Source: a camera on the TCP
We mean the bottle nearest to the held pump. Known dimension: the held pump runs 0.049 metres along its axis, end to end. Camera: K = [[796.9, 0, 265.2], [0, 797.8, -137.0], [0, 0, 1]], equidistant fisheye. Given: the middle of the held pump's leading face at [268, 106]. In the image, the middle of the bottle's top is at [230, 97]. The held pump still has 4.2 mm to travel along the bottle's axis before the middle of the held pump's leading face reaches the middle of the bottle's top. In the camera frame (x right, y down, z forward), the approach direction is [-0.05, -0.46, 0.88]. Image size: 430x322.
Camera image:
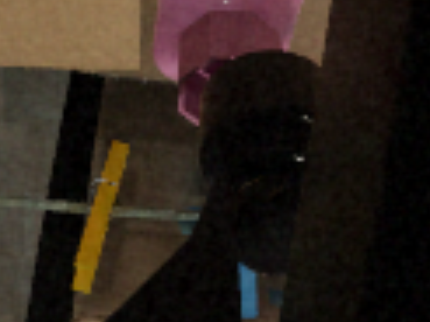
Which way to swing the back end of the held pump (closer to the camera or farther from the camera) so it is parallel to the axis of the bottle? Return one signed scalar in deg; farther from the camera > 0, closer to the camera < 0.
7.4
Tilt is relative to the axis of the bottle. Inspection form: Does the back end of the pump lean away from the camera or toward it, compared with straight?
The back end leans 7.4° toward the camera.
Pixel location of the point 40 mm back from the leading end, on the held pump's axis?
[279, 216]
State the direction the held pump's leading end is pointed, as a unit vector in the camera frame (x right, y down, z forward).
[-0.06, -0.35, 0.94]
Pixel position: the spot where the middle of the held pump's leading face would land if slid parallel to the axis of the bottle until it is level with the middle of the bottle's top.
[267, 95]
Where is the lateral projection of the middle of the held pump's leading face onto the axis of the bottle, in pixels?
[231, 108]
